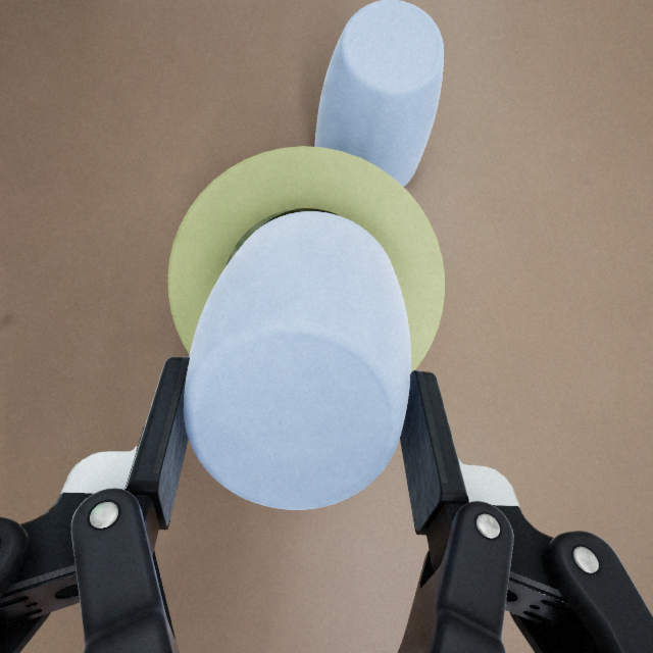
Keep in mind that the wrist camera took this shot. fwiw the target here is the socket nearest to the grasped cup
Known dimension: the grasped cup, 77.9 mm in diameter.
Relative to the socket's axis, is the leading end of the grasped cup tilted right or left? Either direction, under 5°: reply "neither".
neither

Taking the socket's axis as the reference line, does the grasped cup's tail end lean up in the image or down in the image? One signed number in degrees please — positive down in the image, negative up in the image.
6

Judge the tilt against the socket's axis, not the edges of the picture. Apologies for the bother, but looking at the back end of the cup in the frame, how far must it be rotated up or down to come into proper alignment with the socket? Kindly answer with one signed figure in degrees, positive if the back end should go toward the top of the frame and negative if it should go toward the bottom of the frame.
+6°
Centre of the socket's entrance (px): (305, 294)
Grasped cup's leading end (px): (312, 298)
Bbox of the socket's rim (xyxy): [223, 208, 389, 372]
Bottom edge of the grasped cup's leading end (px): (313, 375)
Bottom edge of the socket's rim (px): (306, 372)
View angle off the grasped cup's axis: 17°
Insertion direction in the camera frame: [0.02, -0.25, 0.97]

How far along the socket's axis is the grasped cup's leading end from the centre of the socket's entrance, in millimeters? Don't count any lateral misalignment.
Unclear when looking along the axis: about 0 to 21 mm. A side view would help.
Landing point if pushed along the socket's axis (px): (312, 295)
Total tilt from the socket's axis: 6°
